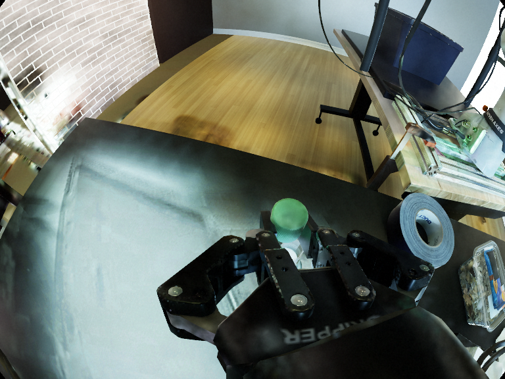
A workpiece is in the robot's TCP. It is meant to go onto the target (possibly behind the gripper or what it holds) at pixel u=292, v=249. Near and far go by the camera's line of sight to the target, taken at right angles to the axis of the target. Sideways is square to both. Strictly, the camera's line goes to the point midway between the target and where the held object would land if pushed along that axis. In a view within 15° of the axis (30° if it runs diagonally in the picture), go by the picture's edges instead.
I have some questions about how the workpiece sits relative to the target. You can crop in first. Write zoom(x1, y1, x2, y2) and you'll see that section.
zoom(240, 190, 340, 290)
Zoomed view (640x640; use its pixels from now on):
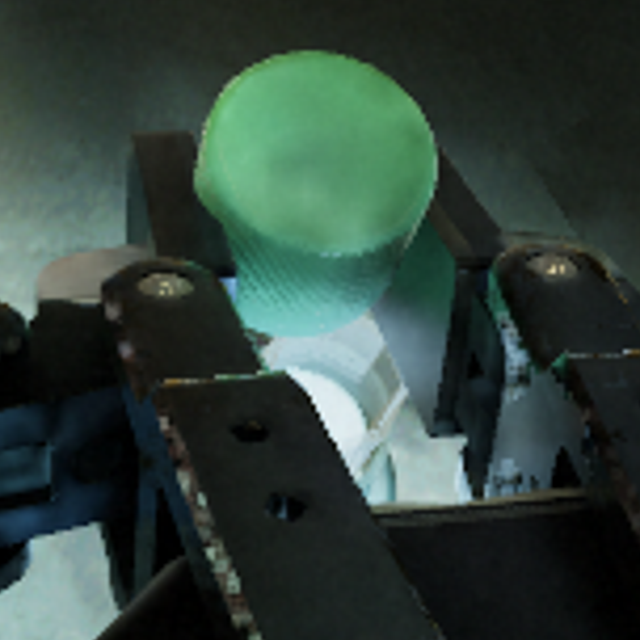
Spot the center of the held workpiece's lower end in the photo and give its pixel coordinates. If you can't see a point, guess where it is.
x=289, y=241
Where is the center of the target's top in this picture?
x=333, y=378
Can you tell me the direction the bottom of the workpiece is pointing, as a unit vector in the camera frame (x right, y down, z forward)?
[-0.03, 0.58, 0.81]
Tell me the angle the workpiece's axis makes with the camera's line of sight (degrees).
27°
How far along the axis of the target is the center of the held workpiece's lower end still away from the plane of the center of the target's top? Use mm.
21.7 mm
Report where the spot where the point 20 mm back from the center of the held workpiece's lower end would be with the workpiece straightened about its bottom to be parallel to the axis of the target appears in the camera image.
x=319, y=166
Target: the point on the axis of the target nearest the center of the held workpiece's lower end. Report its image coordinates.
x=368, y=322
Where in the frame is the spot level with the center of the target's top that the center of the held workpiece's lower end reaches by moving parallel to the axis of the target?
x=264, y=305
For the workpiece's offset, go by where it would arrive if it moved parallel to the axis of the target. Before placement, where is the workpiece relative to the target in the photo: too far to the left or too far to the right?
It's too far to the left.
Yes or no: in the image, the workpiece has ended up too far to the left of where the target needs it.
Yes
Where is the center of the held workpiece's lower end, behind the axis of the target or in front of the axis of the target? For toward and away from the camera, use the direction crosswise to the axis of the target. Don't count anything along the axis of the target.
Behind
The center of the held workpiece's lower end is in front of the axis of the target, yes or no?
No
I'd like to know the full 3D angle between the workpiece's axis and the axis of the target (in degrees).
3°
